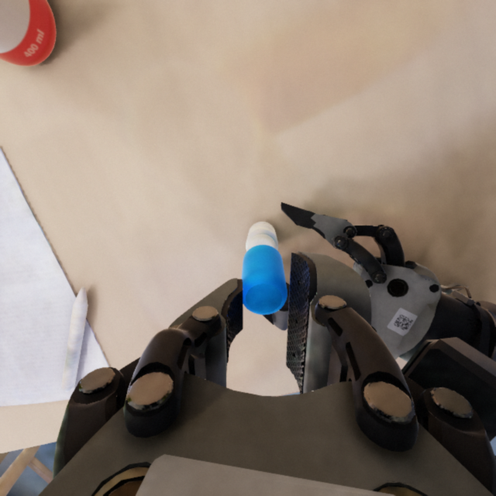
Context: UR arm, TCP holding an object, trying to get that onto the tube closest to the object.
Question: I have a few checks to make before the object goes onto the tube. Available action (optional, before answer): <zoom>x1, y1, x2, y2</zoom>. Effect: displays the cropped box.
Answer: <zoom>210, 190, 320, 300</zoom>
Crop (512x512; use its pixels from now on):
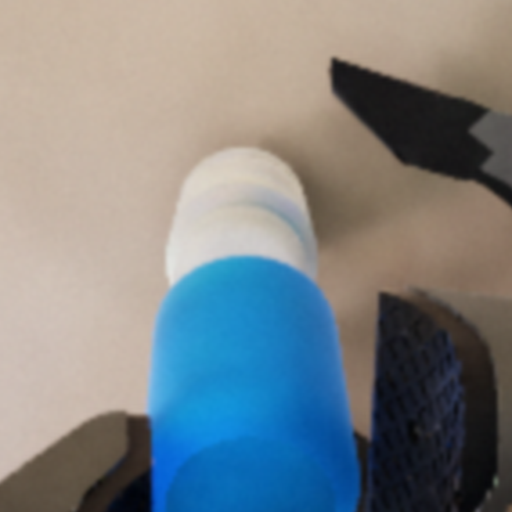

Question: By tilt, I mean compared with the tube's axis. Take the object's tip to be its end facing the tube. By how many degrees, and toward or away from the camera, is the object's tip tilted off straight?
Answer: 12 degrees, toward the camera.

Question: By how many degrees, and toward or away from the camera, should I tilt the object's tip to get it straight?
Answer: 12 degrees, away from the camera.

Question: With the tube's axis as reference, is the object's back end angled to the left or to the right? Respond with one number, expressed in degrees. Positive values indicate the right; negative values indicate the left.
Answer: 1
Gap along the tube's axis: 25.4 mm
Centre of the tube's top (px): (242, 288)
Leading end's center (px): (244, 335)
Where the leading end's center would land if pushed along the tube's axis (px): (244, 285)
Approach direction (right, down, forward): [0.05, -0.26, 0.97]
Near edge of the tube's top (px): (241, 219)
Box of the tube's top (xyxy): [172, 220, 312, 355]
